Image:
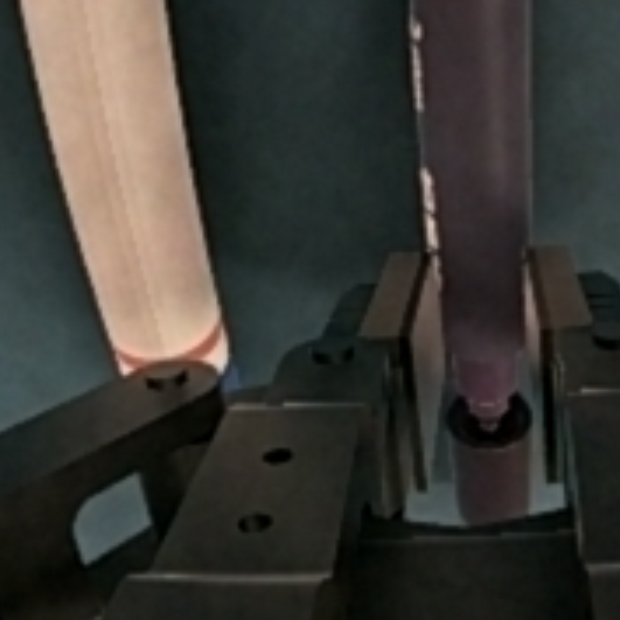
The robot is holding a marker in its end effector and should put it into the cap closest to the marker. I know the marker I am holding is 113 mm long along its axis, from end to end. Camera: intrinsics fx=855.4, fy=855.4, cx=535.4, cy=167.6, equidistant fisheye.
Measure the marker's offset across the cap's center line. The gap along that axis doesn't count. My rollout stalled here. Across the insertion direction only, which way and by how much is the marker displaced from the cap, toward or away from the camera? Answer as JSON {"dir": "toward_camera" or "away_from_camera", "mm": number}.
{"dir": "toward_camera", "mm": 5.5}
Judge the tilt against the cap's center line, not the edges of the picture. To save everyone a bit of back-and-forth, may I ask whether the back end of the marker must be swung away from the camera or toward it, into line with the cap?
Toward
